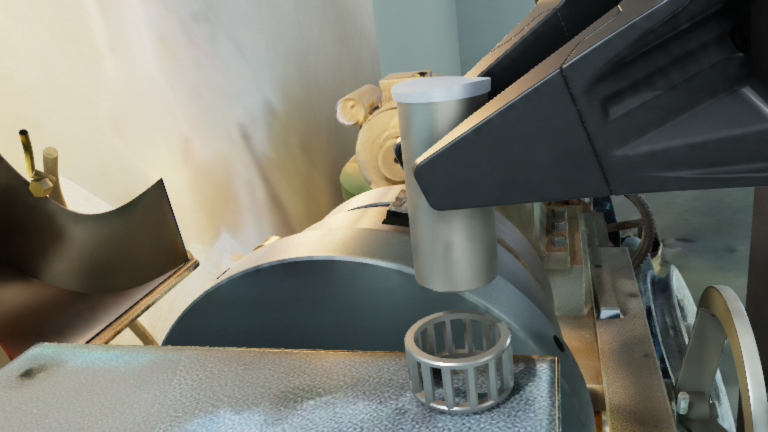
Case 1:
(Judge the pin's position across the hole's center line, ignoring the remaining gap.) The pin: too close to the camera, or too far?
Too far
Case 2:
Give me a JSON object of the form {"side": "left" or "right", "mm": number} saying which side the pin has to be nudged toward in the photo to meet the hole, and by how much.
{"side": "left", "mm": 1.3}
